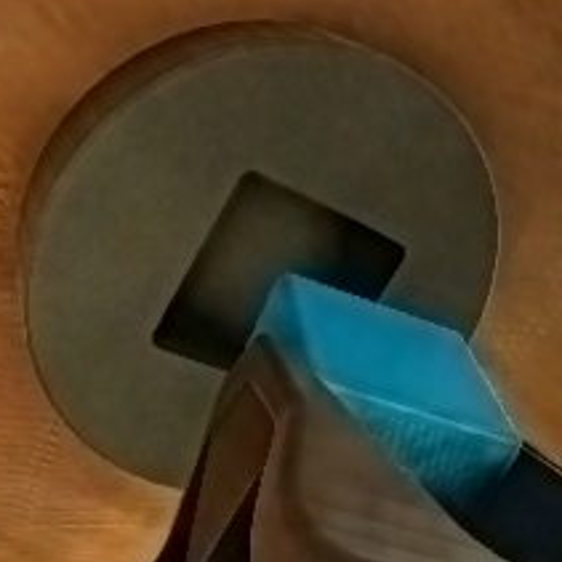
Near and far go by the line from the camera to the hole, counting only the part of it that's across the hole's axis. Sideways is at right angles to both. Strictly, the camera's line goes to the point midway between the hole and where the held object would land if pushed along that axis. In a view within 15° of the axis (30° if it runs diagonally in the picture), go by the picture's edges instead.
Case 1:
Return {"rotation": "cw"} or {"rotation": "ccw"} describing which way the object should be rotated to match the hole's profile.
{"rotation": "cw"}

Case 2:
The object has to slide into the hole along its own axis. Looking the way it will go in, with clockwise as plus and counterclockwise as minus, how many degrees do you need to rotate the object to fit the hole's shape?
+8.5°

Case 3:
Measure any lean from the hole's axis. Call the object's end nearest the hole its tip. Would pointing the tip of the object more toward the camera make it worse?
No

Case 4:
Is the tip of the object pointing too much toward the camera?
No

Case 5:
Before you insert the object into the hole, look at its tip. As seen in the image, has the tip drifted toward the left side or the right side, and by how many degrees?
The right side, 10.2 degrees

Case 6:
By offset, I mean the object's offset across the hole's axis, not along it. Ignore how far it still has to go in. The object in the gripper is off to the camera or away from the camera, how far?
Away from the camera, 3.5 mm.

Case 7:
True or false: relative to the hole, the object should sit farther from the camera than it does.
False
